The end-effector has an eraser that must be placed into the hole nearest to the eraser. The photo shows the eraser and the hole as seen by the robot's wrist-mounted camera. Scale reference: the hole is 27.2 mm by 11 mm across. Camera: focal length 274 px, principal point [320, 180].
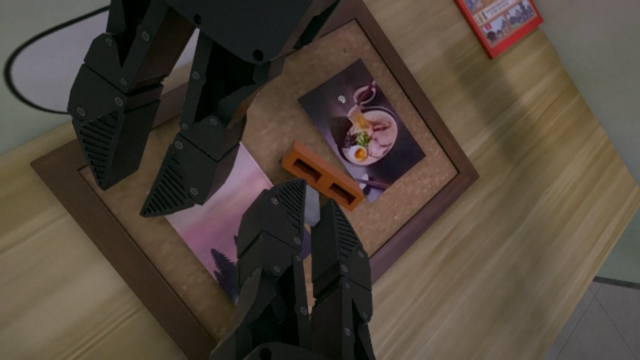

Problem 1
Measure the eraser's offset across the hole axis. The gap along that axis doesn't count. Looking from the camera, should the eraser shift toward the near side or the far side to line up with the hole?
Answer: Near side

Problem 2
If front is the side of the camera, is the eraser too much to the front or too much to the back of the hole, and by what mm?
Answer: Too much to the back, 12.1 mm.
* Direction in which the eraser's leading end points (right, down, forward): [-0.07, -0.48, 0.87]

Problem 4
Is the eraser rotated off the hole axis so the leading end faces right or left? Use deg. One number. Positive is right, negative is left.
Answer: 0
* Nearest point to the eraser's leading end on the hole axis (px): [306, 174]

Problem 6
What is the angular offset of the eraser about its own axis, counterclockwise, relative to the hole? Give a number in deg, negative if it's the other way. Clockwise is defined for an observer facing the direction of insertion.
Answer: -2
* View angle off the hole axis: 21°

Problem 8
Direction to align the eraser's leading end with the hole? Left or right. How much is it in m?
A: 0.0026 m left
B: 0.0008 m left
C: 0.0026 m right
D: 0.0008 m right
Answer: C
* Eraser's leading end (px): [304, 187]

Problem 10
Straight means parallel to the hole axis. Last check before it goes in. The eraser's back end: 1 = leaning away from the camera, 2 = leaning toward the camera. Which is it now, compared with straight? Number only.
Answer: 1

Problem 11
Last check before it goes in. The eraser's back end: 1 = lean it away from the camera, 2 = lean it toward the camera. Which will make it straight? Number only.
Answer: 2
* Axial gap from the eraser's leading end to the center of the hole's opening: 0.0092 m
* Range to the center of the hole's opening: 24.2 cm
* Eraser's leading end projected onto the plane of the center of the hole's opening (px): [304, 183]
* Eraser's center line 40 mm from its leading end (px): [305, 215]
